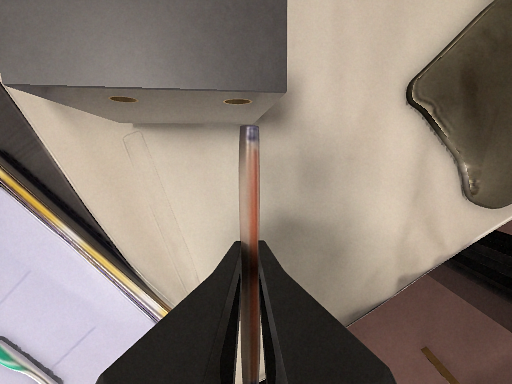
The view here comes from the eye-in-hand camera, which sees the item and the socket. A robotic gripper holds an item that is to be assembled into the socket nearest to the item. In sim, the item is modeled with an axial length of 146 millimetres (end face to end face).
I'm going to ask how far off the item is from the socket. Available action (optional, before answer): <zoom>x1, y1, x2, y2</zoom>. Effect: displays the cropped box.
<zoom>170, 60, 300, 190</zoom>
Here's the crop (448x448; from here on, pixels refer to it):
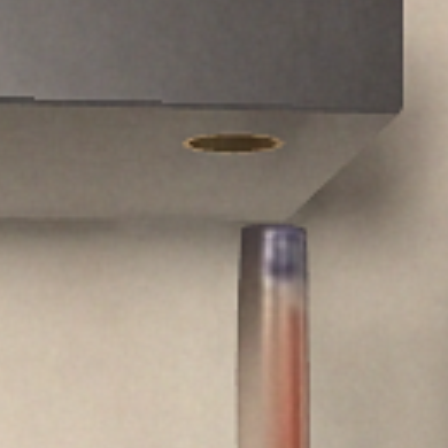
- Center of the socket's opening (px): x=233, y=143

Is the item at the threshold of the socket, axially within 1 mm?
No
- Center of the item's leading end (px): x=273, y=230
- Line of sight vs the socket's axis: 78°
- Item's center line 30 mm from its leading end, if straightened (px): x=278, y=443
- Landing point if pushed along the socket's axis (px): x=272, y=151

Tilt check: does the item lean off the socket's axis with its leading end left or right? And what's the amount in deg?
Right, 1°

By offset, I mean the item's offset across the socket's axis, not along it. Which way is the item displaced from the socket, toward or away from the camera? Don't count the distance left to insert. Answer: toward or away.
away

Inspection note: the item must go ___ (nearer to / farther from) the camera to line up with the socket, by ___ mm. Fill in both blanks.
Nearer to, 4.4 mm
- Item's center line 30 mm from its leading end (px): x=274, y=445

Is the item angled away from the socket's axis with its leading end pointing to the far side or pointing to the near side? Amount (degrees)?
Far side, 6°
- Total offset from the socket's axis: 6.8 mm
